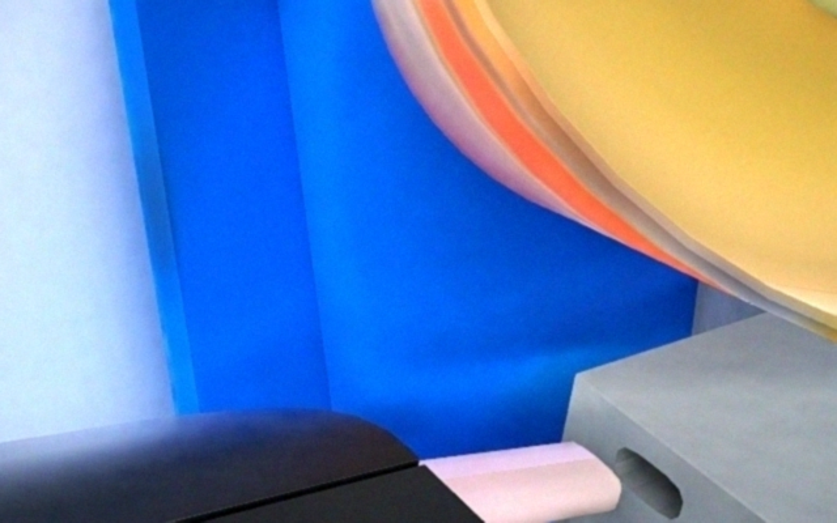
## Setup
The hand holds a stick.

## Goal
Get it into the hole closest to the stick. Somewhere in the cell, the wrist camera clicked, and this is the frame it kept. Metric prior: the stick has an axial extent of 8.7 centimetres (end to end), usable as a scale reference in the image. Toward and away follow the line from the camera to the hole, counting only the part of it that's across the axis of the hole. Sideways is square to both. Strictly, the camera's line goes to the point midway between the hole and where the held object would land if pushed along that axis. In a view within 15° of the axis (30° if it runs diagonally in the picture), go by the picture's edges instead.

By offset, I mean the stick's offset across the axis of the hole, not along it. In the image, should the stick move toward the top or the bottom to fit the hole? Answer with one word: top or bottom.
bottom
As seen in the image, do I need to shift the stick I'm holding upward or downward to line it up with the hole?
downward
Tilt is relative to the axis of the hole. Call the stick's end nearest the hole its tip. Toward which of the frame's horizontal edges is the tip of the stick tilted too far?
Toward the bottom edge
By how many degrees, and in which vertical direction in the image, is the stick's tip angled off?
10° down
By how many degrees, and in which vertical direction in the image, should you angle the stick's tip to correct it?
10° up
